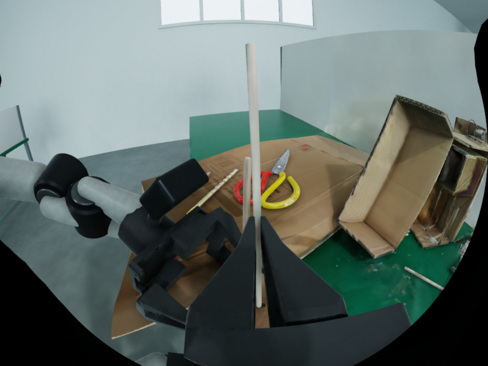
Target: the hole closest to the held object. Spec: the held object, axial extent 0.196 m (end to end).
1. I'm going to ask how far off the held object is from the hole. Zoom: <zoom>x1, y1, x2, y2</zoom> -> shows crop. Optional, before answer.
<zoom>200, 250, 300, 350</zoom>
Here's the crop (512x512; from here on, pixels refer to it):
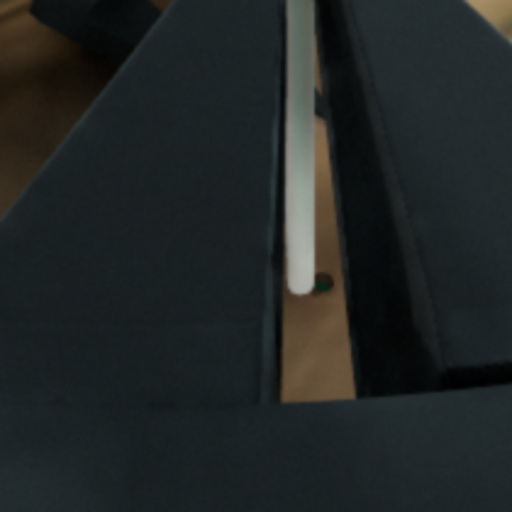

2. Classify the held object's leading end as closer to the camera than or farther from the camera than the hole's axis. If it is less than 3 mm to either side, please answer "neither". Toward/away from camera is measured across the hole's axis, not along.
neither

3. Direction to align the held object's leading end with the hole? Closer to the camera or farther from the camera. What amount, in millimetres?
2.1 mm farther

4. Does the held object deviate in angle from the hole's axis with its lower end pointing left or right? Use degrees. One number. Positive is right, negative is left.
1

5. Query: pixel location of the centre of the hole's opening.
(321,282)

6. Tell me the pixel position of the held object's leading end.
(300,285)

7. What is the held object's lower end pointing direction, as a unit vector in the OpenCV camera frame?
[0.05, 0.88, 0.48]

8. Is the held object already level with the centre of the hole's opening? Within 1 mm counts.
no

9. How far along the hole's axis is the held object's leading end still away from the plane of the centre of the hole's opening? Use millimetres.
2.6 mm

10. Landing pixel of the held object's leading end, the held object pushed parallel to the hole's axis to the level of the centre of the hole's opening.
(300,292)

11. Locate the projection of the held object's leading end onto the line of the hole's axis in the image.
(321,275)
